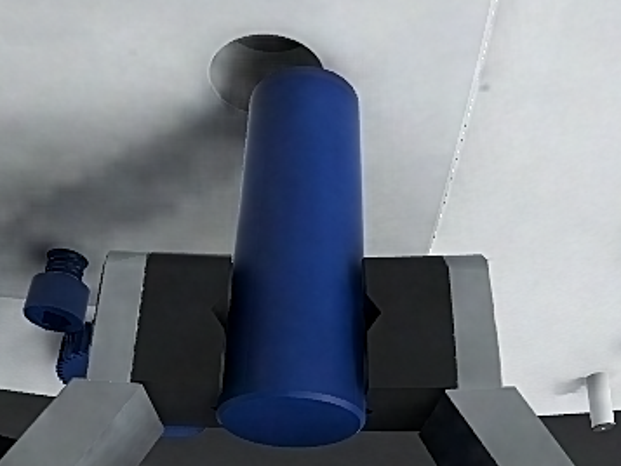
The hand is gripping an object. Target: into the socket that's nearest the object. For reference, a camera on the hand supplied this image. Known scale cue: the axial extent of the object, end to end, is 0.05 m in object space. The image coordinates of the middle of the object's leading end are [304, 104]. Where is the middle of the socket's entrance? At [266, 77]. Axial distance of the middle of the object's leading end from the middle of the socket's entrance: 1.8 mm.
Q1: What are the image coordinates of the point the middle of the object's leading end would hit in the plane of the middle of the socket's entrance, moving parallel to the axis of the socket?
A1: [304, 95]

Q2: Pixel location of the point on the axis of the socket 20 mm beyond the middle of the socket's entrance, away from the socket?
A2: [257, 187]

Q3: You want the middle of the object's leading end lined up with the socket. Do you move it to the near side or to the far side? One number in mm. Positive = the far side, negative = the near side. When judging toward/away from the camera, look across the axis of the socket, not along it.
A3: -3.6

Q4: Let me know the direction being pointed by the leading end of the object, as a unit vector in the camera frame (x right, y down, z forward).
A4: [0.10, -0.67, 0.74]

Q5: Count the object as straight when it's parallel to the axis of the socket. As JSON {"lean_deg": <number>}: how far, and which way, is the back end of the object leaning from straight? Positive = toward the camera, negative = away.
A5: {"lean_deg": 4}

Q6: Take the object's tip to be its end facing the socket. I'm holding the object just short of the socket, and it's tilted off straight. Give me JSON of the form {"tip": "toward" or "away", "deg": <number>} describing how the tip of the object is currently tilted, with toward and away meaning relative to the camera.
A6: {"tip": "away", "deg": 4}

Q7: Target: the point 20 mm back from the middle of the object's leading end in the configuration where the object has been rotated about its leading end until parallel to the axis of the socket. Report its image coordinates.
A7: [300, 216]

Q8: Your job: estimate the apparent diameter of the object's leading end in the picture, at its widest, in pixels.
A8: 109

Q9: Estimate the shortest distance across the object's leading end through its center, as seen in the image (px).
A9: 78

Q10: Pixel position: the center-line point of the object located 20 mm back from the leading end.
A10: [300, 211]
